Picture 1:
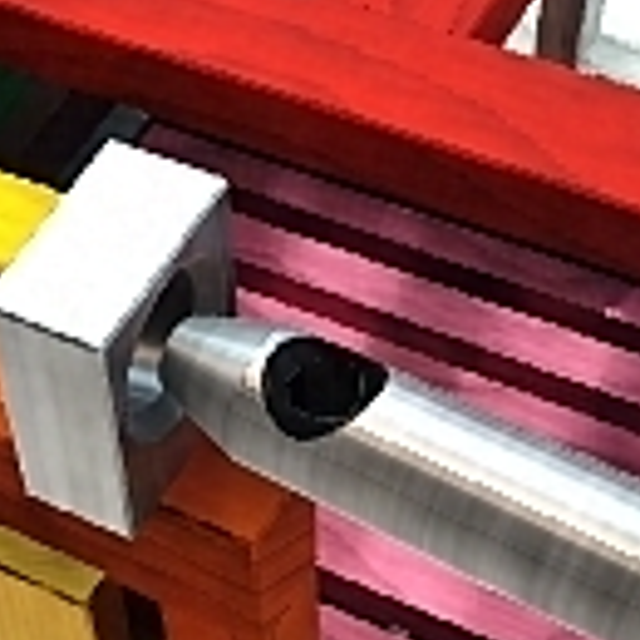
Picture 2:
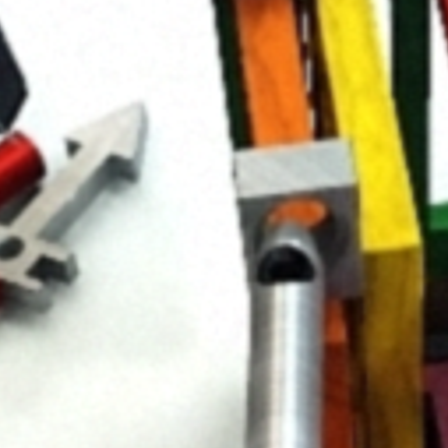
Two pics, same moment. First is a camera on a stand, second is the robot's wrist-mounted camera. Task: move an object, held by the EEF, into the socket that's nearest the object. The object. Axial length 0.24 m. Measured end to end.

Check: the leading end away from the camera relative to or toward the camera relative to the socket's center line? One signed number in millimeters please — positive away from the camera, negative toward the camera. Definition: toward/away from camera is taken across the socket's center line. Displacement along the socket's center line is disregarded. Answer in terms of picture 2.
-2.0

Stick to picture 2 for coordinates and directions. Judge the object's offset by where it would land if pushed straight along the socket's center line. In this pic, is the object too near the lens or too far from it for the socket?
Too near

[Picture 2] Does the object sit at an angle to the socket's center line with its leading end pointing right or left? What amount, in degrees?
Right, 6 deg

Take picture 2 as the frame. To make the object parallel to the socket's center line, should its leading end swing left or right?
Left

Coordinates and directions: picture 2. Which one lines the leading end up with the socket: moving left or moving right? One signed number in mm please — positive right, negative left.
1.4

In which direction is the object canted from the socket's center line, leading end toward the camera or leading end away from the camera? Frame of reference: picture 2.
Away
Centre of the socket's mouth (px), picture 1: (175, 348)
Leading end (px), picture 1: (179, 352)
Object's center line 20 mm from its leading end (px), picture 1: (491, 500)
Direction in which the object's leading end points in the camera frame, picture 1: [-0.78, -0.44, 0.45]
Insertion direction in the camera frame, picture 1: [-0.85, -0.38, 0.37]
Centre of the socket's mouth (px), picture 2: (301, 237)
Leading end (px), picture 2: (288, 234)
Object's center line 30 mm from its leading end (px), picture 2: (283, 422)
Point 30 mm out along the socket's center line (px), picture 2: (329, 429)
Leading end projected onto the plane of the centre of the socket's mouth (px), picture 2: (287, 226)
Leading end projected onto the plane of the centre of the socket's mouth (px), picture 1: (159, 344)
